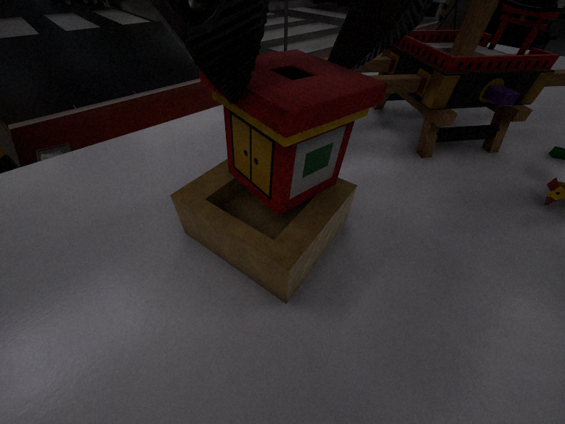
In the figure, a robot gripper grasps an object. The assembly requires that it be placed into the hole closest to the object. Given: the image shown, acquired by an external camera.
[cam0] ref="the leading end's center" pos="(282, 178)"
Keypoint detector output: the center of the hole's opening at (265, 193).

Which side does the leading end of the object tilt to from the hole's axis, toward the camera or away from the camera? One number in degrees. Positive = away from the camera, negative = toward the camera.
-1
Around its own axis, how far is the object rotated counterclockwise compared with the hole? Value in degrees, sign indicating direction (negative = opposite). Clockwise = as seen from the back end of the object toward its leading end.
-14
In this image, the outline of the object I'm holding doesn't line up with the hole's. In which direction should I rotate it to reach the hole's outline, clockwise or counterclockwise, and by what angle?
Counterclockwise, 14°.
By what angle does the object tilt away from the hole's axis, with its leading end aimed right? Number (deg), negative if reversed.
-3
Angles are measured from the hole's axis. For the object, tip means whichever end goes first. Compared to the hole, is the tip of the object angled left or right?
Left.
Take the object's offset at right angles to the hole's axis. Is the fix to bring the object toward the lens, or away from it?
Toward the lens, 13.7 mm.
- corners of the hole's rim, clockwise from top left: (204, 199), (259, 160), (322, 188), (273, 240)
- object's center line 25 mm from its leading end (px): (285, 146)
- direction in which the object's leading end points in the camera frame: [-0.08, 0.70, 0.71]
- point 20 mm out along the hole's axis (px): (264, 169)
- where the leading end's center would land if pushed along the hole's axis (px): (282, 180)
